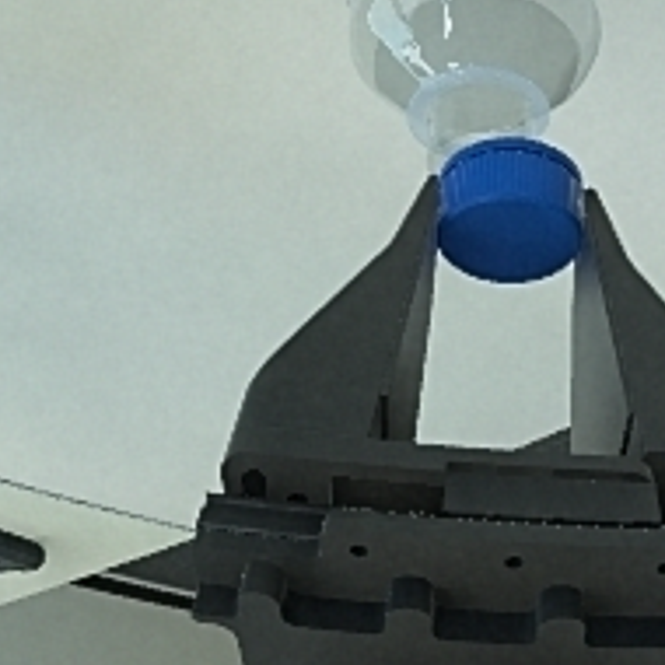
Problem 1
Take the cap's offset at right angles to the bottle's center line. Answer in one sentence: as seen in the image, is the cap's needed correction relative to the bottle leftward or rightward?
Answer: Its needed correction is leftward.
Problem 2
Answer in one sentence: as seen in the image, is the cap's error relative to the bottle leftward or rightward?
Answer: Its error is rightward.
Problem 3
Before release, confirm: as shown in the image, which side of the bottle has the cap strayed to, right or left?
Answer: Right
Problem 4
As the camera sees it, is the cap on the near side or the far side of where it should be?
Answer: the near side
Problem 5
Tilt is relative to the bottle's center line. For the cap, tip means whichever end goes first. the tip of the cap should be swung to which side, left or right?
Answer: left
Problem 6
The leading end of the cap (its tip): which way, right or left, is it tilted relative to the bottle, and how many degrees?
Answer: Right, 4°
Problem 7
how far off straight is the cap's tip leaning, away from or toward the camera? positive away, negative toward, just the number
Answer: +5°
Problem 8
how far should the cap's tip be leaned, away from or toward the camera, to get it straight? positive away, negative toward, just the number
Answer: -5°
